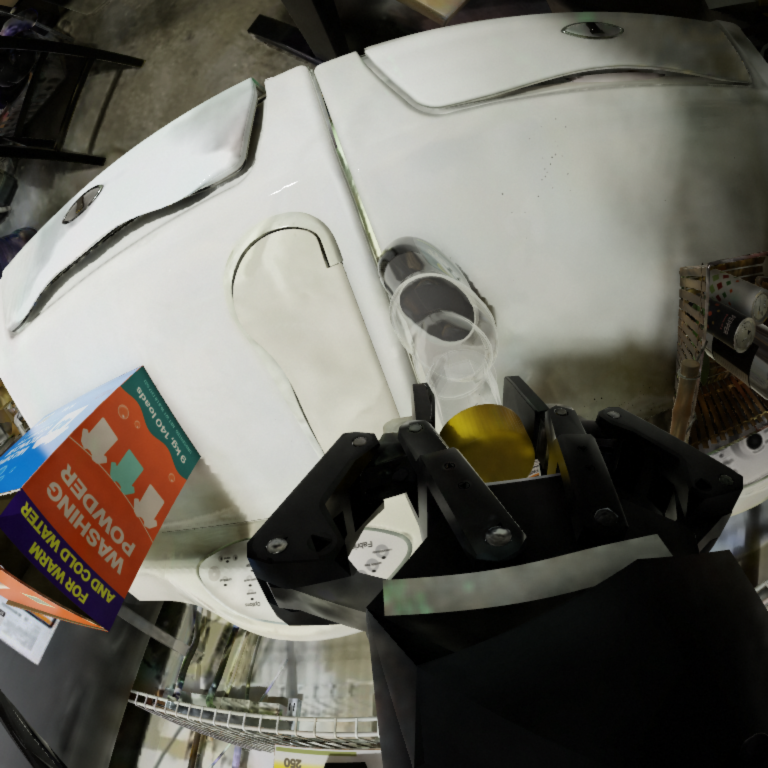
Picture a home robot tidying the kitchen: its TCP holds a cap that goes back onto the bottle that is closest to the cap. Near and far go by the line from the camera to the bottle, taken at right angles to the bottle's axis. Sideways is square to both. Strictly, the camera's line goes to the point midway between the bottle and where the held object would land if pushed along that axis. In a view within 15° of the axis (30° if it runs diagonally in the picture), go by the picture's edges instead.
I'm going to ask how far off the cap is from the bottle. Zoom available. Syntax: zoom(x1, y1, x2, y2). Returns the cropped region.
zoom(390, 360, 550, 520)
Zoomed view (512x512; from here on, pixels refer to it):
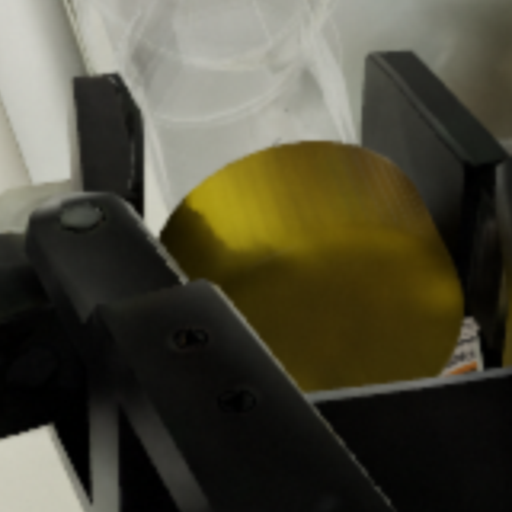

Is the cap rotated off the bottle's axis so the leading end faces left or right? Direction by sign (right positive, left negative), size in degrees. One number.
-1.3

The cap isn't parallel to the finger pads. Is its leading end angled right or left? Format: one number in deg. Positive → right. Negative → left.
-0.6

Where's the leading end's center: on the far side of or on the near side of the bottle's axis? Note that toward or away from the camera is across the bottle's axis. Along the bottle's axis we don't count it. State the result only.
Far side

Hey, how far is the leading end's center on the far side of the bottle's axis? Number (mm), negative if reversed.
6
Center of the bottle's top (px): (250, 141)
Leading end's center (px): (290, 258)
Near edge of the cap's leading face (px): (255, 148)
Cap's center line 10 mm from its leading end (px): (309, 312)
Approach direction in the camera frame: [0.02, -0.48, 0.88]
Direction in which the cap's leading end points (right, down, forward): [-0.02, -0.51, 0.86]
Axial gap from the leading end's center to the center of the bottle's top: 17 mm
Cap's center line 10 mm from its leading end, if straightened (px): (307, 310)
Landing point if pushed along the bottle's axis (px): (265, 178)
